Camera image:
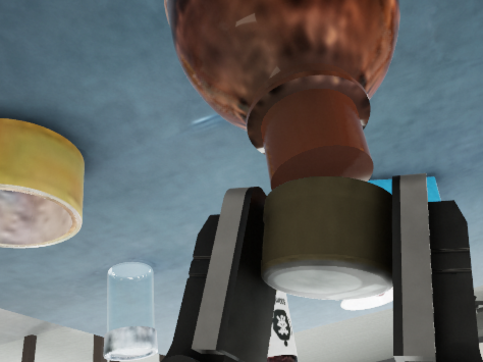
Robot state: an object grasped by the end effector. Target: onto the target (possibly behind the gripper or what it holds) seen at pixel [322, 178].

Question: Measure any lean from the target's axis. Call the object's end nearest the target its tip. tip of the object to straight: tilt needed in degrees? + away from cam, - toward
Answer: +2°

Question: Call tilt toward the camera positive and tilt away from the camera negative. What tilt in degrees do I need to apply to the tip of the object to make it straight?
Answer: -2°

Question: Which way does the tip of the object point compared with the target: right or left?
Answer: Right
